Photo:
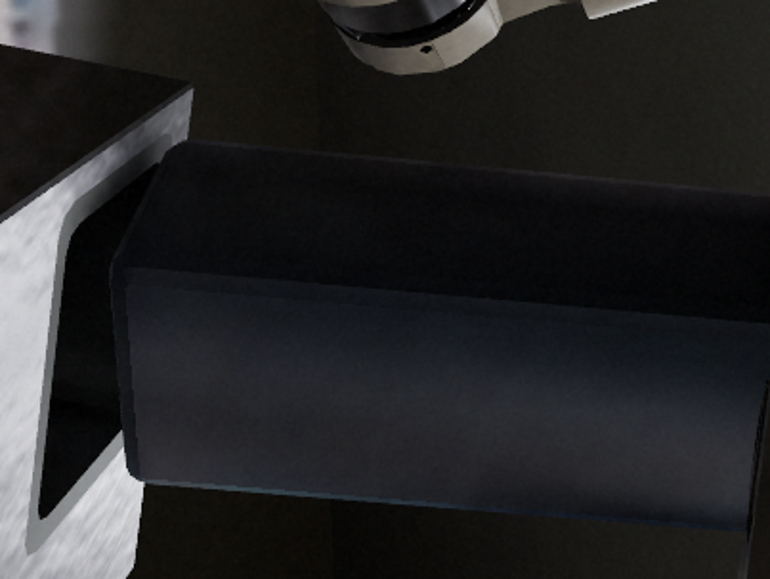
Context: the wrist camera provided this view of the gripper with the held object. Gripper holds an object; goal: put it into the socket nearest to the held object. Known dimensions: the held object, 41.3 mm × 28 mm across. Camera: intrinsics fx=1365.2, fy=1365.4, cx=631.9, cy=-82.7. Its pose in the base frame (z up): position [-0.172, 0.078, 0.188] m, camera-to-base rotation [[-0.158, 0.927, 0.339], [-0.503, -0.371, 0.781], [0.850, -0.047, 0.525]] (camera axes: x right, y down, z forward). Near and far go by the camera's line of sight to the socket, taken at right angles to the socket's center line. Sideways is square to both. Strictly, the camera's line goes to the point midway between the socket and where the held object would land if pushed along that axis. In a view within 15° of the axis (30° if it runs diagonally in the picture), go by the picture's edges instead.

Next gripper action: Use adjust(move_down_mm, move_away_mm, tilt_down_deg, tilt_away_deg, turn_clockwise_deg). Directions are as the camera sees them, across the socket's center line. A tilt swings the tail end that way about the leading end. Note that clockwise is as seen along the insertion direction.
adjust(4.4, -1.3, 7, -4, 18)

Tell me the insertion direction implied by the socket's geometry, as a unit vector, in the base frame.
[0.00, 0.60, -0.80]

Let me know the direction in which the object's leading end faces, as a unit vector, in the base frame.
[0.04, 0.50, -0.87]

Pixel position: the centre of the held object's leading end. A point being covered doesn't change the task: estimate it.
[143, 306]

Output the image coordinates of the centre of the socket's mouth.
[103, 332]

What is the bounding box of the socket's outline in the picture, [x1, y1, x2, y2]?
[35, 155, 165, 530]

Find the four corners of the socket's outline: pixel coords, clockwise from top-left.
[68, 231], [165, 155], [133, 416], [35, 530]

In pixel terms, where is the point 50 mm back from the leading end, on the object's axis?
[500, 338]

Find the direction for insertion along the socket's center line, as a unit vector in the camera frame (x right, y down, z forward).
[-0.98, -0.19, 0.05]

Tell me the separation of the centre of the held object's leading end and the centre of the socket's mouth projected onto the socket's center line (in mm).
3.8 mm

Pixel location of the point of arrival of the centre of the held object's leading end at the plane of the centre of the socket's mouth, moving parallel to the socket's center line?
[117, 301]
